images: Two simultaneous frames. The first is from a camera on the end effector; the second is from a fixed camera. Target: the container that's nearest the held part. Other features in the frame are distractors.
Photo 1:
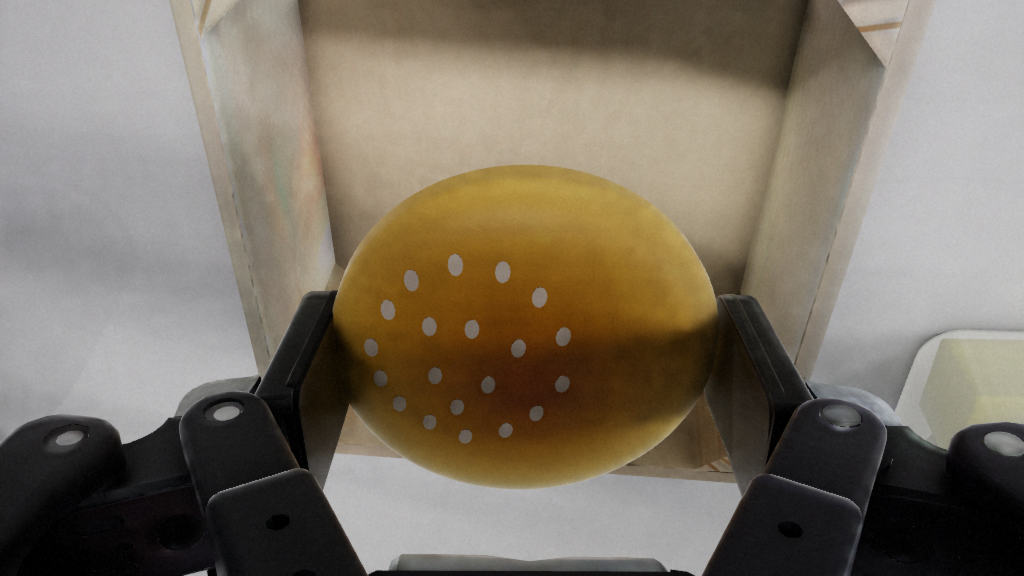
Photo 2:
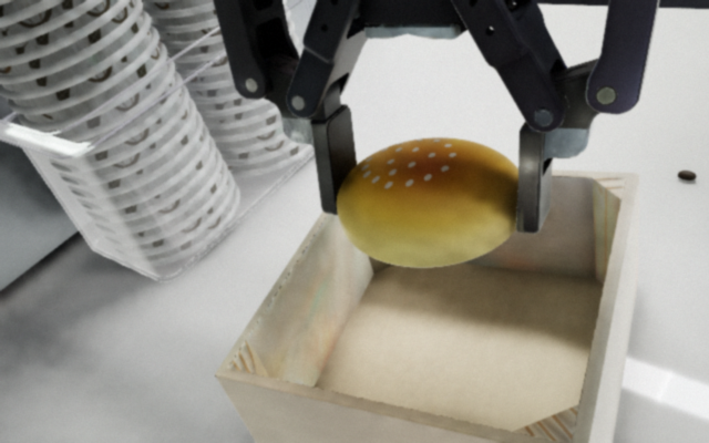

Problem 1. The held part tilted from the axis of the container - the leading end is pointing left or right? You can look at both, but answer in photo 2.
Left
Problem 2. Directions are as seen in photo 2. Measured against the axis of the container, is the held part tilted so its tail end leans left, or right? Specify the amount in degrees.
6 degrees right
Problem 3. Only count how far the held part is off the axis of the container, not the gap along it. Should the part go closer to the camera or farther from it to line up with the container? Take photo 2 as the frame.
Closer
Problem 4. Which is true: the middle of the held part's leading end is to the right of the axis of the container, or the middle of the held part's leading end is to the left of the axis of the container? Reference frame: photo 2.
Right
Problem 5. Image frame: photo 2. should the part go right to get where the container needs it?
no
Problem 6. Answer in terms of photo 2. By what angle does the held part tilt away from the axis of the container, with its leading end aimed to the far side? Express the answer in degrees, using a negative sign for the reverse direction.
-2
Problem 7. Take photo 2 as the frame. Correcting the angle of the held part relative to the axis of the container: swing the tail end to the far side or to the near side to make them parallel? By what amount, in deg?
2 degrees to the near side
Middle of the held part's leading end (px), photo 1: (523, 326)
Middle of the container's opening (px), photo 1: (527, 267)
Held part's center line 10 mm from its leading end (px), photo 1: (524, 361)
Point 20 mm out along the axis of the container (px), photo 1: (520, 329)
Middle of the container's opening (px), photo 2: (436, 269)
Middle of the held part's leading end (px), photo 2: (431, 208)
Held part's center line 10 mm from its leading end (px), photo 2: (428, 186)
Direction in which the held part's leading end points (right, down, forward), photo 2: [0.15, 0.79, 0.60]
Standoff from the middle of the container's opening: 25.8 mm
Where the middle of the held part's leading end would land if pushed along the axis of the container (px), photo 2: (443, 258)
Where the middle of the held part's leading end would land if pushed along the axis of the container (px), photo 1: (532, 244)
